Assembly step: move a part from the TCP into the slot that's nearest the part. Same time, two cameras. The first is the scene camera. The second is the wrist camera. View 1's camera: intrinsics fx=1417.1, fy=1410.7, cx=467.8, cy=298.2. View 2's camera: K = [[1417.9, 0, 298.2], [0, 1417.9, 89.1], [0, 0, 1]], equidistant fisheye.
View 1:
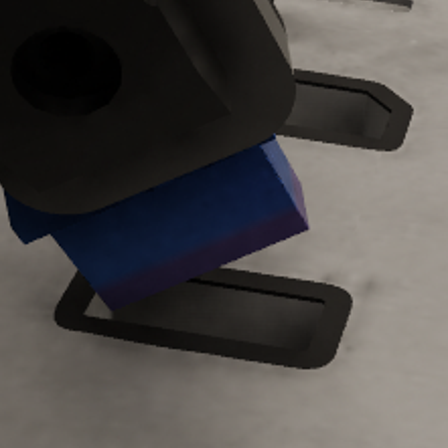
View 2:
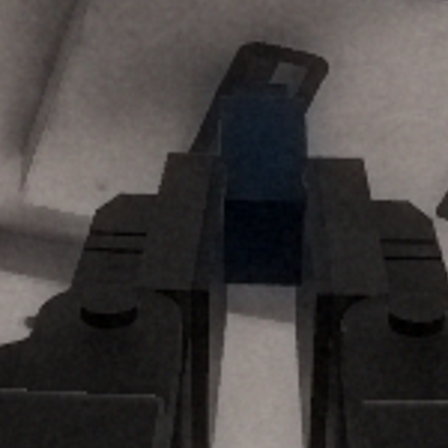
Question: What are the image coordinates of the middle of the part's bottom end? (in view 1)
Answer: (207,247)

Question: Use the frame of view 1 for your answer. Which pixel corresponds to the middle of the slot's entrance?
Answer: (205,307)

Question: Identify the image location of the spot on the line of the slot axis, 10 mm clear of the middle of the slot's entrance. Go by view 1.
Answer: (205,210)

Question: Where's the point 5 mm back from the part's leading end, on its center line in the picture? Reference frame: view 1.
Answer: (179,205)

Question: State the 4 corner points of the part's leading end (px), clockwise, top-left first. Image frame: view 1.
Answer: (111,263), (301,183), (310,230), (111,313)

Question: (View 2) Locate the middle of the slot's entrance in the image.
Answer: (255,115)

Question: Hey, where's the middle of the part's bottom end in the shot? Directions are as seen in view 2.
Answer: (260,152)

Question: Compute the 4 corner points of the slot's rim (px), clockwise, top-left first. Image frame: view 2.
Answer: (253,54), (312,68), (257,171), (202,160)

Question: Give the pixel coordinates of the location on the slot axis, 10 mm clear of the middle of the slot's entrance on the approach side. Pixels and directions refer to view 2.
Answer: (259,174)

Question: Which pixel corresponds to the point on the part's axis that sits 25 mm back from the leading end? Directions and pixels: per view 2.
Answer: (263,235)

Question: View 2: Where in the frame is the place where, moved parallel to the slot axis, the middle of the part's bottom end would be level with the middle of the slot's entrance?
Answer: (258,116)

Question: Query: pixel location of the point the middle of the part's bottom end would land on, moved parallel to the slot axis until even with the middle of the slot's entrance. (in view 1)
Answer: (208,304)

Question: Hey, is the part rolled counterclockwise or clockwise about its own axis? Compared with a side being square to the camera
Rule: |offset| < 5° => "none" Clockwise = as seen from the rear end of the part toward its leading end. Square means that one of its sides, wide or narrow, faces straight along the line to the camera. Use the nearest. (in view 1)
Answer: clockwise

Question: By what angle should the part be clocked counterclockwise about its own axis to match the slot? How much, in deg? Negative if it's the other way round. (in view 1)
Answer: -18

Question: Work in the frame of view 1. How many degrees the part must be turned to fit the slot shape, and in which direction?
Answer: 18° clockwise

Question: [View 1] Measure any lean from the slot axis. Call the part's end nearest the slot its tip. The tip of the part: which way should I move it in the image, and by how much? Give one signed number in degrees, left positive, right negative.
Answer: 26°

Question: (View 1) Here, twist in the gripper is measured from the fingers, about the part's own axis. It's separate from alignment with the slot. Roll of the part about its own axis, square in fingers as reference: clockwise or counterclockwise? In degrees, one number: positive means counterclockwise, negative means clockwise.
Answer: 1

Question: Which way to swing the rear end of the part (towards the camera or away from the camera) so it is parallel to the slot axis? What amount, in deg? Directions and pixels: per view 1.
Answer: away, 4°

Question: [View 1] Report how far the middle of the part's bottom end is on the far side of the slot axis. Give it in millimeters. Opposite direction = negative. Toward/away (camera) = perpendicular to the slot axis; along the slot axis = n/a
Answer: 0.3
